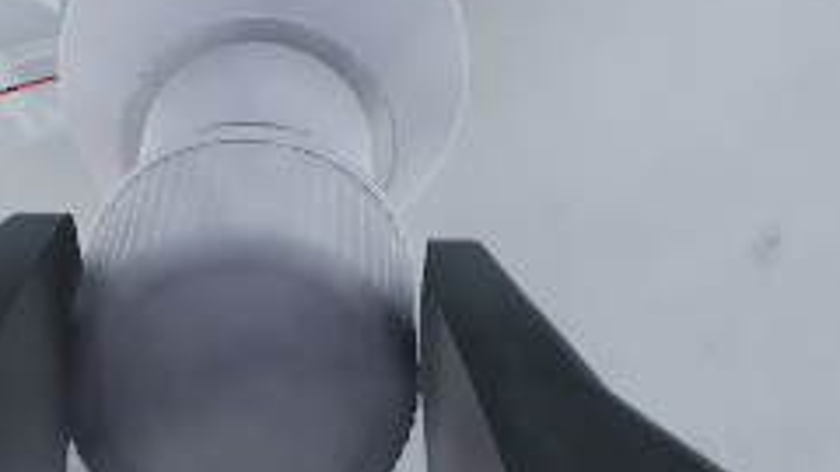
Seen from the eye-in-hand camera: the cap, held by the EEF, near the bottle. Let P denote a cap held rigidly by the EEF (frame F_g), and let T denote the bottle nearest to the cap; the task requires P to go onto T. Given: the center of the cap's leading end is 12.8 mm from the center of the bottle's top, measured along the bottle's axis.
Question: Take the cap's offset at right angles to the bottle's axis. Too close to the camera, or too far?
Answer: Too close.
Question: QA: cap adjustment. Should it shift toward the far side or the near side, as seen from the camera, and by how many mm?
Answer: Far side, 3 mm
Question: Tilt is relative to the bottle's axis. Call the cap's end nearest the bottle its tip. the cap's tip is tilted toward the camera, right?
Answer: no
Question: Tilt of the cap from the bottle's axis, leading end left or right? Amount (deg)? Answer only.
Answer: 0 degrees
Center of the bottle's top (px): [250, 234]
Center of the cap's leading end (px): [248, 279]
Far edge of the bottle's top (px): [242, 343]
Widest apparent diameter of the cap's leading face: 329 px
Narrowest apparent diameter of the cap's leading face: 300 px
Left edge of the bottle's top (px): [125, 225]
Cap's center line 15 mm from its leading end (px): [240, 364]
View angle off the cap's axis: 26 degrees
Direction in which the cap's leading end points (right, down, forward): [0.03, -0.26, 0.97]
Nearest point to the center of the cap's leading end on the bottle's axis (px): [244, 306]
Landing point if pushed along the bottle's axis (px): [253, 208]
